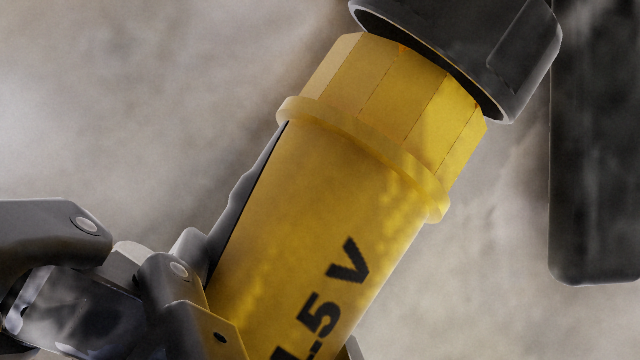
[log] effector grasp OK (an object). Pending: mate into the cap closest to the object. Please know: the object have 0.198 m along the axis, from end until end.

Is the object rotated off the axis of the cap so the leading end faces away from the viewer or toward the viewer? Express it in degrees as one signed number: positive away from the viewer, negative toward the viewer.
15

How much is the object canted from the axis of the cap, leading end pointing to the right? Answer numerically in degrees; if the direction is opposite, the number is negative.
-3
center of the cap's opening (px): x=427, y=65
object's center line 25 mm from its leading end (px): x=358, y=166
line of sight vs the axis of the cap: 81°
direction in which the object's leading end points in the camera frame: [0.55, -0.82, 0.19]
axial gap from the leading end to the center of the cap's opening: 7.1 mm
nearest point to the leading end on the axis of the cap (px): x=410, y=88
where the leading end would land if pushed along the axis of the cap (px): x=425, y=67
